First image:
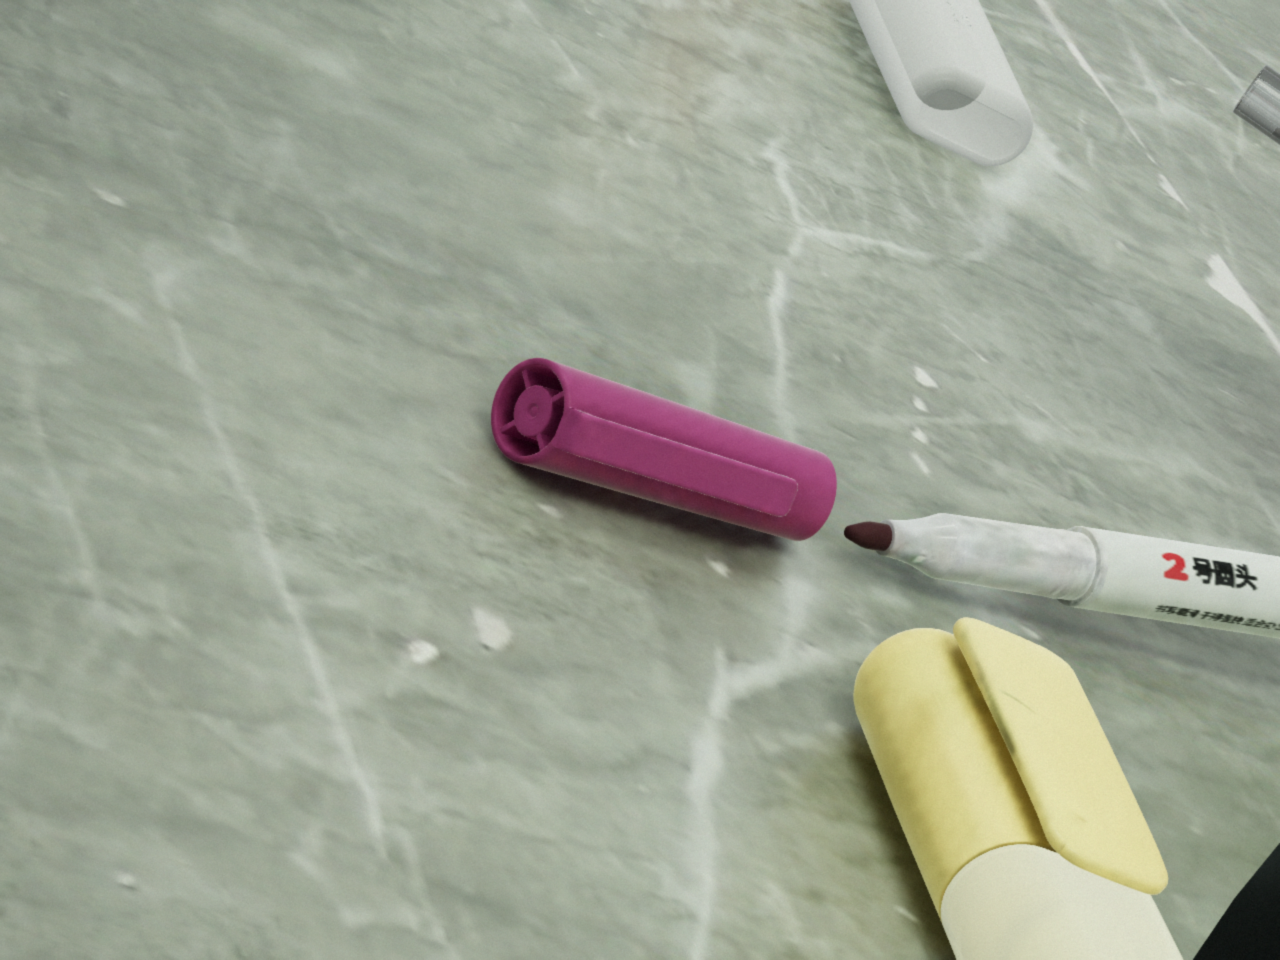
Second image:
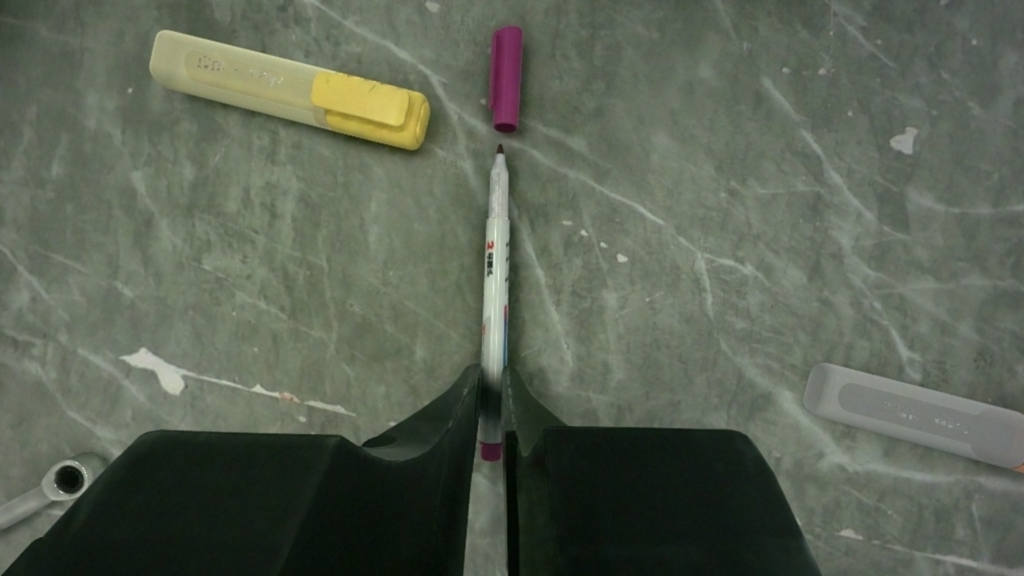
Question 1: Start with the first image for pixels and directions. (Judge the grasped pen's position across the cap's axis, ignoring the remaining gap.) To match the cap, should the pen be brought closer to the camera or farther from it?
Farther

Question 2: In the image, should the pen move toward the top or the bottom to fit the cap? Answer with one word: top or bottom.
top

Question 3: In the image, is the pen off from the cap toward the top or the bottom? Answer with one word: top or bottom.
bottom

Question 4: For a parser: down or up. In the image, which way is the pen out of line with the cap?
down

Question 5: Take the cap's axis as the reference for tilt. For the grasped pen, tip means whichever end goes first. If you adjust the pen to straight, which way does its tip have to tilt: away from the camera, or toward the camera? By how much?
Toward the camera, 2 degrees

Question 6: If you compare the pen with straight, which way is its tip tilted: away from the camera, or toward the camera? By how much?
Away from the camera, 2 degrees

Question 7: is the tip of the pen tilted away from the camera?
yes

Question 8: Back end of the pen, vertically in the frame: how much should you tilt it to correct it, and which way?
7°, down
